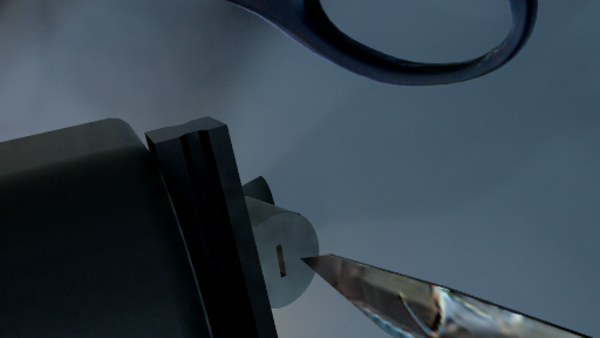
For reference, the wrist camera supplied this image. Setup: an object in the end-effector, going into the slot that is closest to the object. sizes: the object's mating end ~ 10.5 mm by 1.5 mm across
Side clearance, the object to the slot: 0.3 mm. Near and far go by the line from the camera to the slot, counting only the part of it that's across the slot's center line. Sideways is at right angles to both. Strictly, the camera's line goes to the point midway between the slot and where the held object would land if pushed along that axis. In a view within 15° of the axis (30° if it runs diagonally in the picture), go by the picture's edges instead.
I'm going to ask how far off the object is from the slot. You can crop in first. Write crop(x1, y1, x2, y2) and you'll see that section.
crop(240, 170, 400, 330)
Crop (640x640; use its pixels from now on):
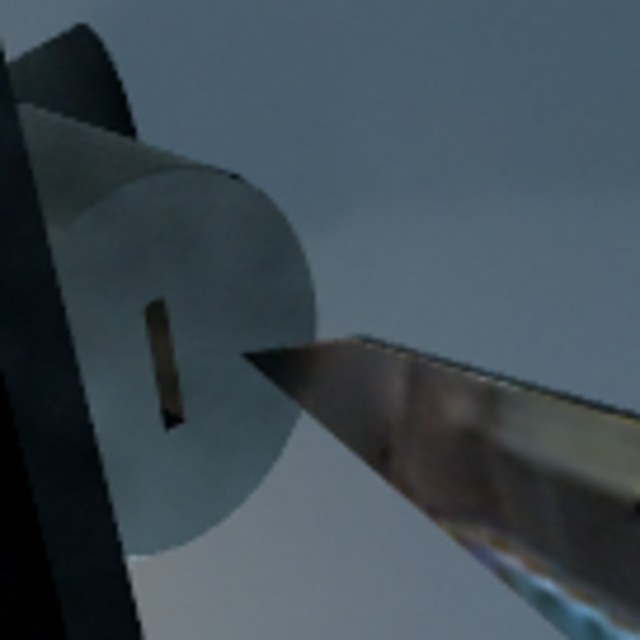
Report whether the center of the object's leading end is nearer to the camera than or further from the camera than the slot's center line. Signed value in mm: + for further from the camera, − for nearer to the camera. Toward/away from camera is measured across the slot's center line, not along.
+3.2
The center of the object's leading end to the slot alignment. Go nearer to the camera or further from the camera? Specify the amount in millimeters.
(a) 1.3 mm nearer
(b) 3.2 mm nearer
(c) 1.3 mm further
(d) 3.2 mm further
b
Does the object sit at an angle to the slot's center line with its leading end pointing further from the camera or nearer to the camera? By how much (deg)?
9° further
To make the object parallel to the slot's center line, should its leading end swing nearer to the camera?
yes
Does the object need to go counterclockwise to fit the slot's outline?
Yes
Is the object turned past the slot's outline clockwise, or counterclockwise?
clockwise
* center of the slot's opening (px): (164, 364)
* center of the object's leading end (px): (246, 351)
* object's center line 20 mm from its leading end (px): (382, 409)
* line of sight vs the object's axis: 33°
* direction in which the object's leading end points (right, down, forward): [-0.50, -0.10, 0.86]
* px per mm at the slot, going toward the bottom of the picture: 12.6
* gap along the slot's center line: 4.8 mm
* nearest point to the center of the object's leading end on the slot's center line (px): (201, 380)
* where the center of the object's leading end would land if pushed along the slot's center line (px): (209, 336)
